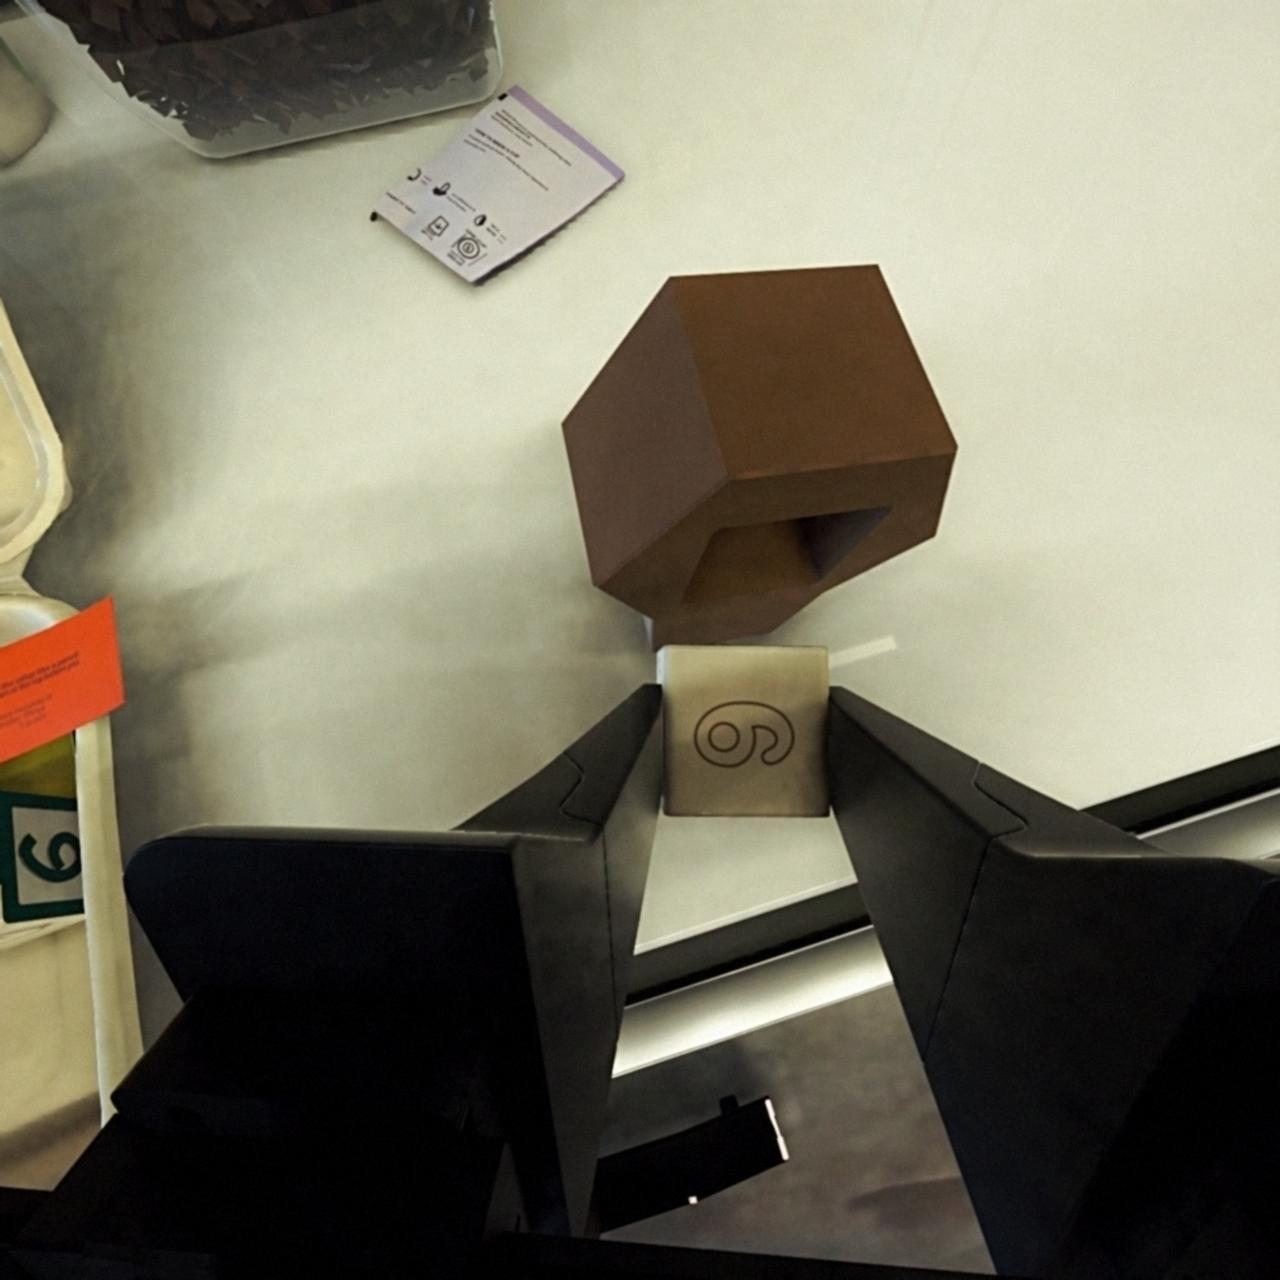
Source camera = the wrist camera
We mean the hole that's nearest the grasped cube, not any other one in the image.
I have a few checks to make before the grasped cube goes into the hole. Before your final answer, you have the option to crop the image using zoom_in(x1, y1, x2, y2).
zoom_in(490, 450, 980, 940)
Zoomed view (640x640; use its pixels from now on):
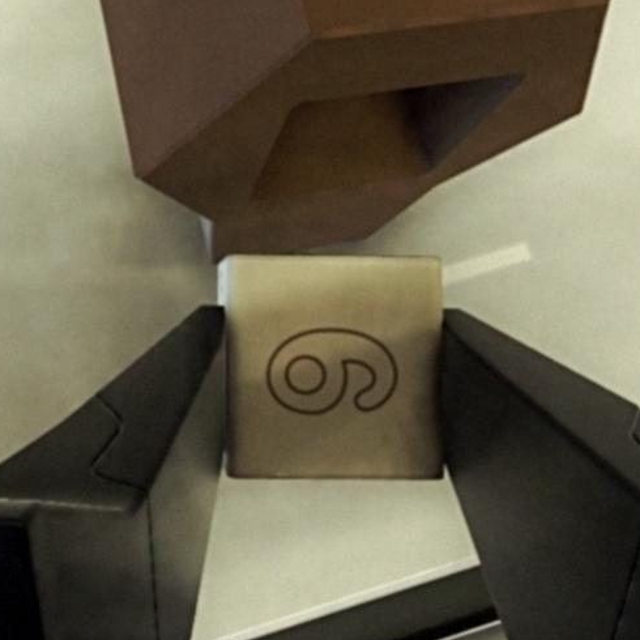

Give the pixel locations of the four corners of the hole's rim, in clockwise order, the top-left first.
(292, 103), (533, 70), (428, 174), (246, 203)

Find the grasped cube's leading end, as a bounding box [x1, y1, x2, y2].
[217, 253, 445, 266]

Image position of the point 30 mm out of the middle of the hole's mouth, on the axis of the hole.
(433, 345)

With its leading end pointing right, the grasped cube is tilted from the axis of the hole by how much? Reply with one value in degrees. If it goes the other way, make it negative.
15

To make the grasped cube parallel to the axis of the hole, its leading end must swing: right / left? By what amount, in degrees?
left, 15 deg

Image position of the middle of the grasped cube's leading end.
(316, 260)

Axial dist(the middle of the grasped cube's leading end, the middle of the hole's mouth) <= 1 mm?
no

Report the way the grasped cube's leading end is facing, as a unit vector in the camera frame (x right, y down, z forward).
[0.01, -1.00, 0.07]

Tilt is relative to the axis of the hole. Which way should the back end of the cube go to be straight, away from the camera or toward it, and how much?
Toward the camera, 9 degrees.

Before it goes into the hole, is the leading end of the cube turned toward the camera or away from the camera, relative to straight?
toward

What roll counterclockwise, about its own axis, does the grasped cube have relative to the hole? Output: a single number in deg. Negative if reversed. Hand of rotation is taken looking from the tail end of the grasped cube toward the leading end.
6

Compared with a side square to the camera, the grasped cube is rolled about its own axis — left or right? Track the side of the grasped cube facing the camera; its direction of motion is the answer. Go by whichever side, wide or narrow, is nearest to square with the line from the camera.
right

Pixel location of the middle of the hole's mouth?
(372, 145)

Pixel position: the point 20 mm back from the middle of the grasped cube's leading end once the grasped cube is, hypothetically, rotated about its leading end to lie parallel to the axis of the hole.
(350, 386)

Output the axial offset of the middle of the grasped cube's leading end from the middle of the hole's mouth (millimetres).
12.3 mm

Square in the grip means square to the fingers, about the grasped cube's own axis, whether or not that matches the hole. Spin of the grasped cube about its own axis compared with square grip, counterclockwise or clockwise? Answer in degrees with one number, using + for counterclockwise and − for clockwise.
-5

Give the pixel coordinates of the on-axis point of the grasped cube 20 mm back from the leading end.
(316, 389)

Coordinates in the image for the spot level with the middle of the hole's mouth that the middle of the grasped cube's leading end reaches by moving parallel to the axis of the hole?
(297, 189)

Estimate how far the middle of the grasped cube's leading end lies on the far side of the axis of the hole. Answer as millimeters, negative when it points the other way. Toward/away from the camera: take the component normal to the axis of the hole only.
9.7
